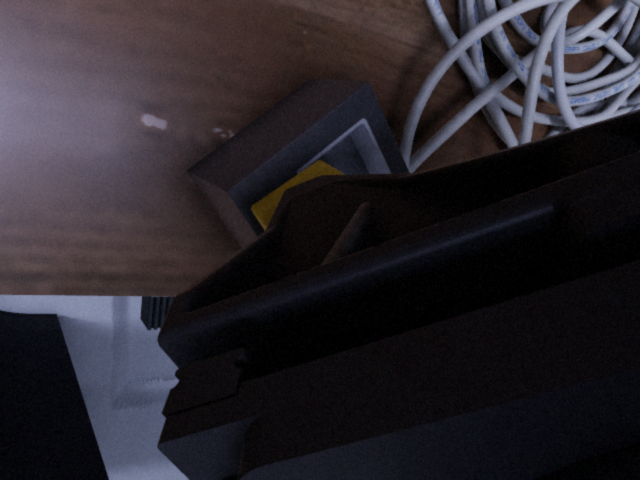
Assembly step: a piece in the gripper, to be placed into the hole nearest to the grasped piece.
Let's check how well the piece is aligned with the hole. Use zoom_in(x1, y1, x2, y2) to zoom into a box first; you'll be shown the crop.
zoom_in(170, 60, 510, 400)
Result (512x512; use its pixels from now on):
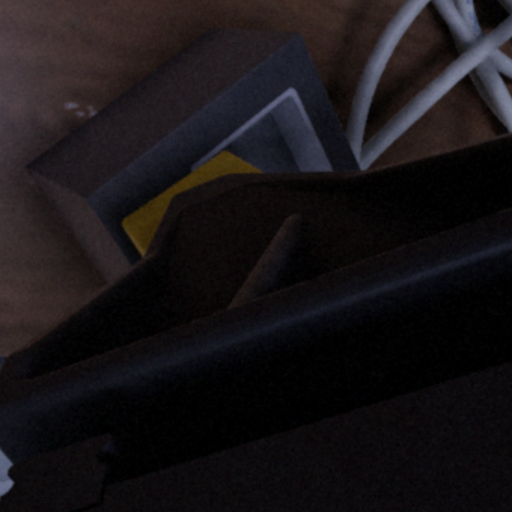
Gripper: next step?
Swing the piece's rear end 7° toward the top of the picture and 6° further from the camera, pivoting on its leading end. Shift the piece 14.9 mm toward the top of the picture and 15.2 mm further from the camera. Then guide it straight in.
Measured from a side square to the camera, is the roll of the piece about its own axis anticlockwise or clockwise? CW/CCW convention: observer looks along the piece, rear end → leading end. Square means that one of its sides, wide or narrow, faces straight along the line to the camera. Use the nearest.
clockwise
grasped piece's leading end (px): (202, 233)
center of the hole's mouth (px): (271, 182)
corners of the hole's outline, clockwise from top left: (196, 169), (291, 93), (338, 193), (252, 267)
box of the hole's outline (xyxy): [196, 93, 338, 267]
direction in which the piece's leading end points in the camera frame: [-0.39, -0.36, 0.85]
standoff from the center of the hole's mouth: 5.2 mm
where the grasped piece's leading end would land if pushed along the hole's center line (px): (189, 227)
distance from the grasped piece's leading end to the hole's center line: 21.3 mm
